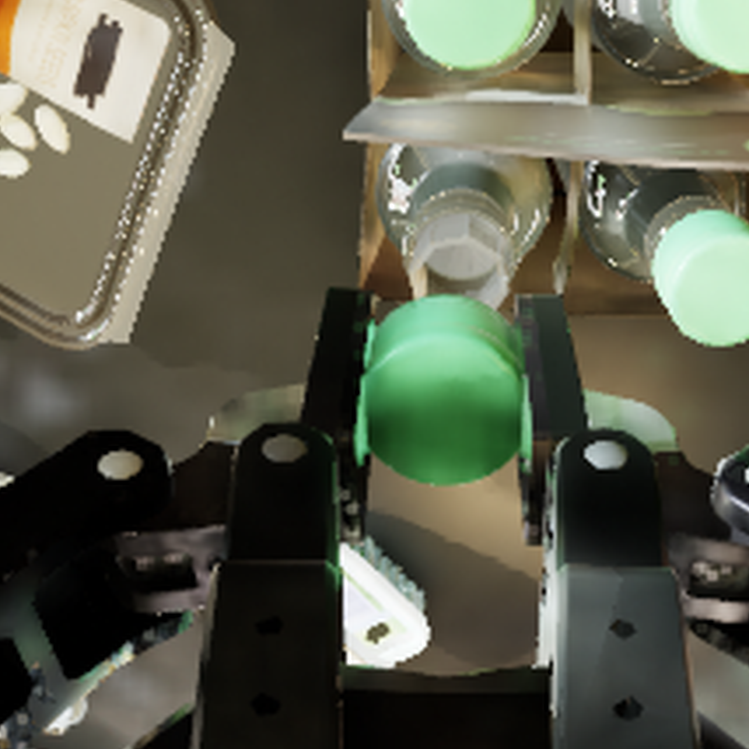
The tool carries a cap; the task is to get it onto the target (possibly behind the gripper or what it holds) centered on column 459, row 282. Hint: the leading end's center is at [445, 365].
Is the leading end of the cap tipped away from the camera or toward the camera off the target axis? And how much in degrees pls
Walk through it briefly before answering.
If it were straight, the cap would be seen about 26° from end-on
It's seen about 23° from end-on
Its tail end leans 26 - 23 = 3° toward the camera, so its leading end points away from the camera
=> 3° away
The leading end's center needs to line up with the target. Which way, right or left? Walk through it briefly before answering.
Leading end at [445, 365], target at [459, 282]
Gap along the axis ≈ 38.4 mm
Pushed straight on, it lands at [451, 281]
Its miss has a component of 7.5 px left
Scale that way ≈ 4.98 px/mm
Offset = 7.5 / 4.98 = 1.5 mm
=> right
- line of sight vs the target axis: 21°
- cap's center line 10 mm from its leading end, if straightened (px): [443, 394]
